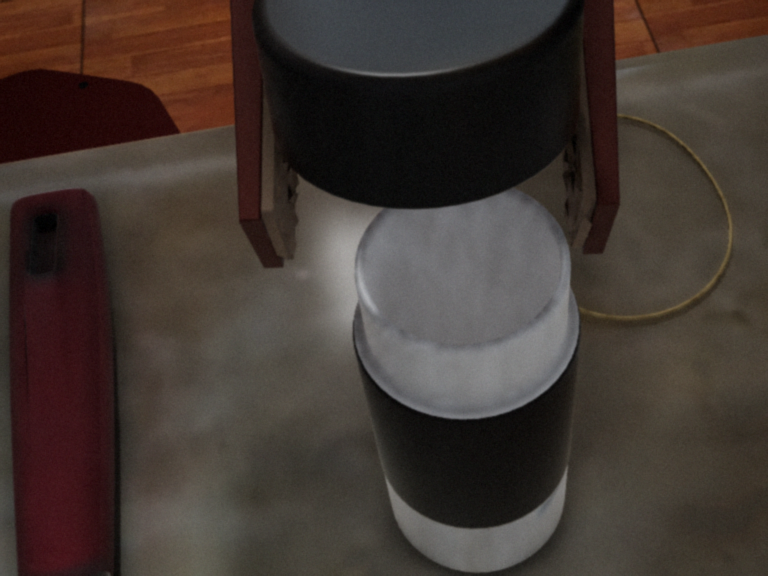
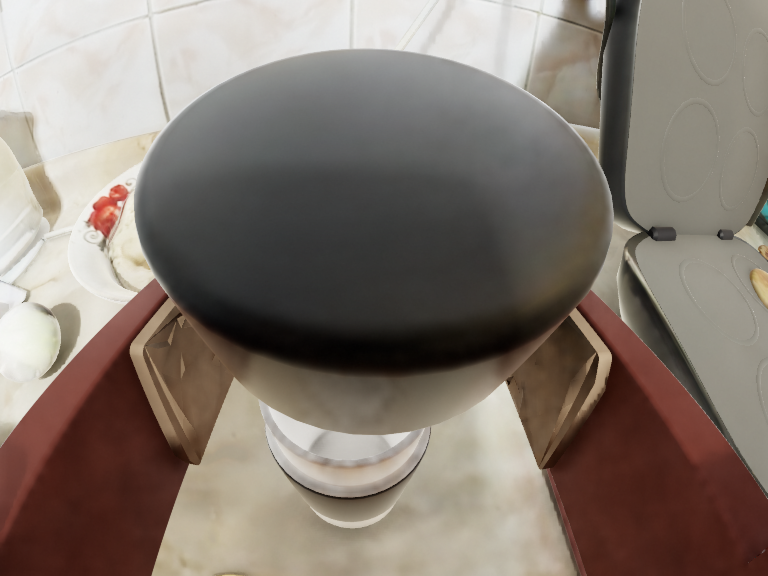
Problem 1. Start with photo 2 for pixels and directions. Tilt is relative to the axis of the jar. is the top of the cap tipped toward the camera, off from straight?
yes
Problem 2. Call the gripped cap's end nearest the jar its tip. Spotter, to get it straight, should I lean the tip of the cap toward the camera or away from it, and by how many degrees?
Toward the camera, 10°
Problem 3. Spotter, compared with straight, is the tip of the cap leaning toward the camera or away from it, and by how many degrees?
Away from the camera, 10°
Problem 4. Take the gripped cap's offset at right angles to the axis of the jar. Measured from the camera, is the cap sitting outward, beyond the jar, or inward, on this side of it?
Inward
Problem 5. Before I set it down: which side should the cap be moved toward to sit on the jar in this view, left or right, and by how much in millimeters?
Left, 5 millimeters
